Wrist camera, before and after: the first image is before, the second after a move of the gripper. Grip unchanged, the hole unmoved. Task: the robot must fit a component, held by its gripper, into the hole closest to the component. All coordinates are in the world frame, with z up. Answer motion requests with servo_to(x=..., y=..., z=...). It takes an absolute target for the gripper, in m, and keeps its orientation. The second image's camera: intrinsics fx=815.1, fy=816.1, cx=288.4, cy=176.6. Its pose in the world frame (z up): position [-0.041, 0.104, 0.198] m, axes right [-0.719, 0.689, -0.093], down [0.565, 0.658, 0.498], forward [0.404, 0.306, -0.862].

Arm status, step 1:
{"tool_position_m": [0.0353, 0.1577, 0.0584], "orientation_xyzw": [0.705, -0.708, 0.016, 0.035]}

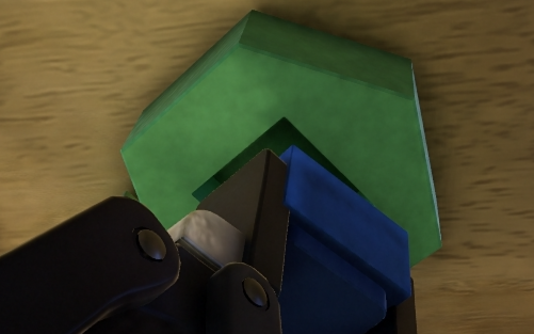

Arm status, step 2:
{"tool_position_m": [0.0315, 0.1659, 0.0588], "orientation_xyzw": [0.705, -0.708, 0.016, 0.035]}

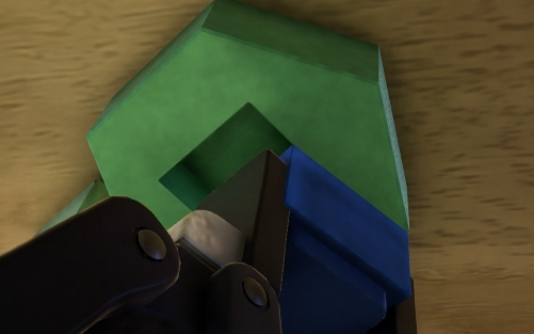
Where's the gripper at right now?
[0.0315, 0.1659, 0.0588]
